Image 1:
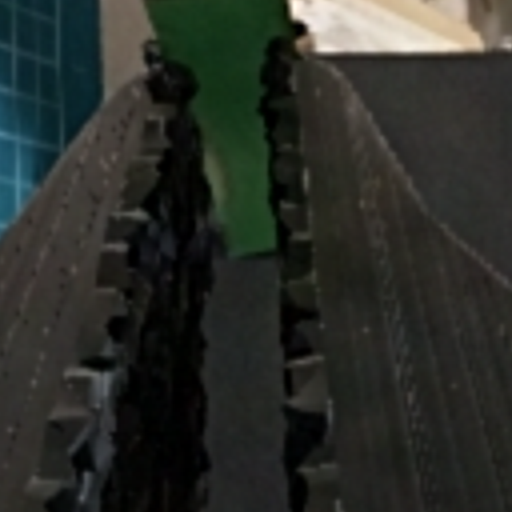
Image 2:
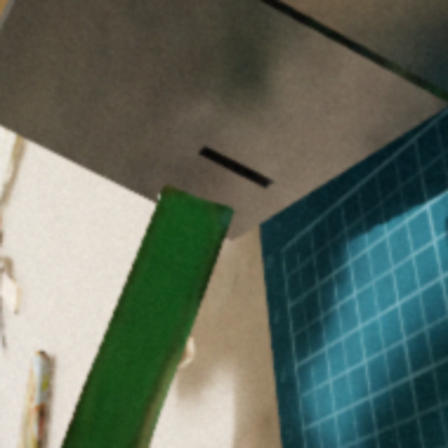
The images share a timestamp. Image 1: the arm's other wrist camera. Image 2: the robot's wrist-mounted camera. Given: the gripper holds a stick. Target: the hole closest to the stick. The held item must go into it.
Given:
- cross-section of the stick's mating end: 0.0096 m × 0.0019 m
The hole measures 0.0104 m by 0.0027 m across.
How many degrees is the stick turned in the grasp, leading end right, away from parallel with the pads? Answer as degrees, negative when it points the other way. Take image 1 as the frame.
0
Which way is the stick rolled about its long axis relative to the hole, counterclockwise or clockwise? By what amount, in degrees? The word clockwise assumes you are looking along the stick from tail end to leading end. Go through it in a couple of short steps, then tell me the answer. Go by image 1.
Across its leading end, its midline runs from (226,250) to (317,232)
Matched to the hole, that would run from (225,242) to (318,241)
So it's rolled about 11° counterclockwise
Answer: counterclockwise, 11°
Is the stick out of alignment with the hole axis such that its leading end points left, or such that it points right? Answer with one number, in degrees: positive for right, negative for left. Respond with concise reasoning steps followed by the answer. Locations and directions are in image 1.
Leading end at (272,241)
50 mm back along its center line: (239,71)
If it were straight, that would be at (240,79)
The difference has a component of 1.4 px left
At about 13.46 px/mm, that's 1.4 / 13.46 = 0.1 mm
Its tail end leans asin(0.1 / 50) = 0° that way
Answer: 0
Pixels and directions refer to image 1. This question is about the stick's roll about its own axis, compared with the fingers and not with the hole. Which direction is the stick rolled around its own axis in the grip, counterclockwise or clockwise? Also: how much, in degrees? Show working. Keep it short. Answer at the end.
Across its leading end, its midline runs from (226,250) to (317,232)
Square in the fingers, that would run from (225,244) to (318,239)
So it's rolled about 9° counterclockwise
Answer: counterclockwise, 9°
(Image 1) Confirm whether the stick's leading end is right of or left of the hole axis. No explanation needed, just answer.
right
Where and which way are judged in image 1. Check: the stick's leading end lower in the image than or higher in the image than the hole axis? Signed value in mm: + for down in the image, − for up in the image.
1.3
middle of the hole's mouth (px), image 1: (240,245)
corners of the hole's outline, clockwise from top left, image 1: (191,233), (290,232), (290,257), (191,258)
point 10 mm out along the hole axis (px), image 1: (234,221)
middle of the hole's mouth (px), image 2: (236,167)
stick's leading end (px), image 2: (199,197)
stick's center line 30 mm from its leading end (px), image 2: (115,423)
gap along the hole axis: 6.8 mm
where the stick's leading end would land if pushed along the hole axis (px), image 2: (215,151)
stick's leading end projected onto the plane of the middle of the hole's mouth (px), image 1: (275,257)
